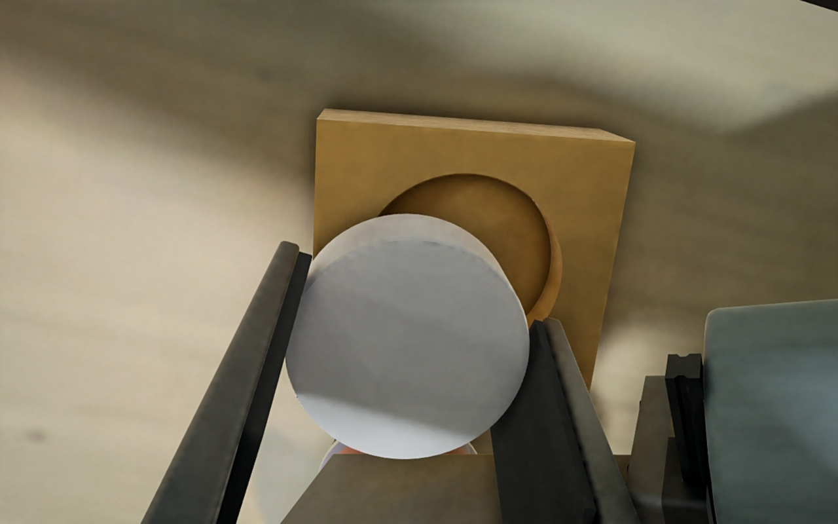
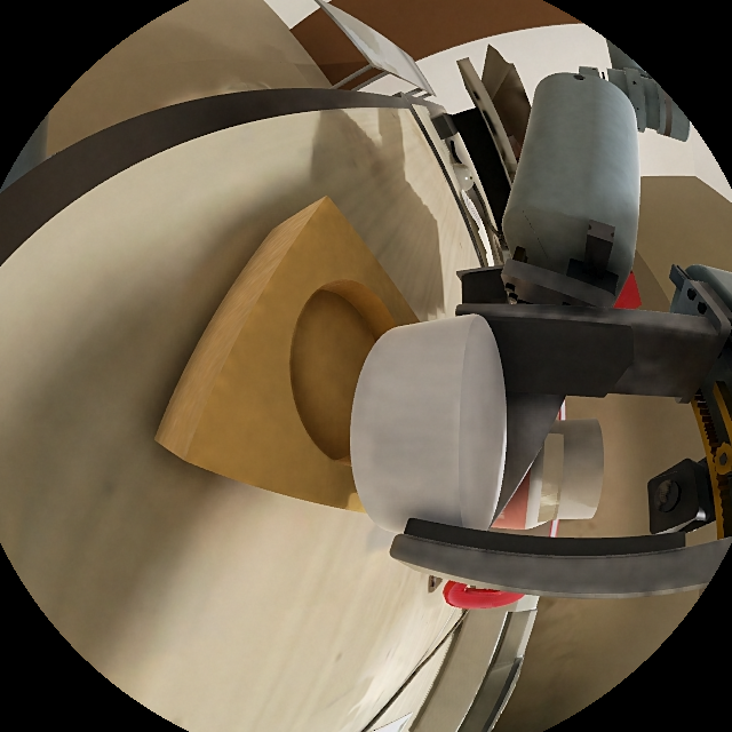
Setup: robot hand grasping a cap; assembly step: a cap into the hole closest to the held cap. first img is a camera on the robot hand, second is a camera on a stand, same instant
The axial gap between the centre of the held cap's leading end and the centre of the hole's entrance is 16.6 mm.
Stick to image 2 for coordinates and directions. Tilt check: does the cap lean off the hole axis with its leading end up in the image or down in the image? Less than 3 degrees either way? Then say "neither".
neither
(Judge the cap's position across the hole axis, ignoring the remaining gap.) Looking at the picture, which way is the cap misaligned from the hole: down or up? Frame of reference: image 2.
Down
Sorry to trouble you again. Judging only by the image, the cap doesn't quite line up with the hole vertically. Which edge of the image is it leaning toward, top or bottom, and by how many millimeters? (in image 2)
Bottom, 16.3 mm
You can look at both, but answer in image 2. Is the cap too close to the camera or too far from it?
Too close
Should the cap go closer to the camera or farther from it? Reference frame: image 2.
Farther
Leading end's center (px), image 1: [405, 319]
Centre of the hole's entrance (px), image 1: [460, 275]
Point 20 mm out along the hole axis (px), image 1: [471, 304]
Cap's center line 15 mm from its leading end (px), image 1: [407, 346]
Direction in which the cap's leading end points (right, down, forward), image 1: [-0.06, -0.32, 0.95]
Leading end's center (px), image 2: [415, 429]
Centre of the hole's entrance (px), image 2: [363, 371]
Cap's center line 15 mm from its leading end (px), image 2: [472, 430]
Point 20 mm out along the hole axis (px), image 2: [427, 365]
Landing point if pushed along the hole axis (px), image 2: [362, 427]
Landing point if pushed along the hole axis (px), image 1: [402, 293]
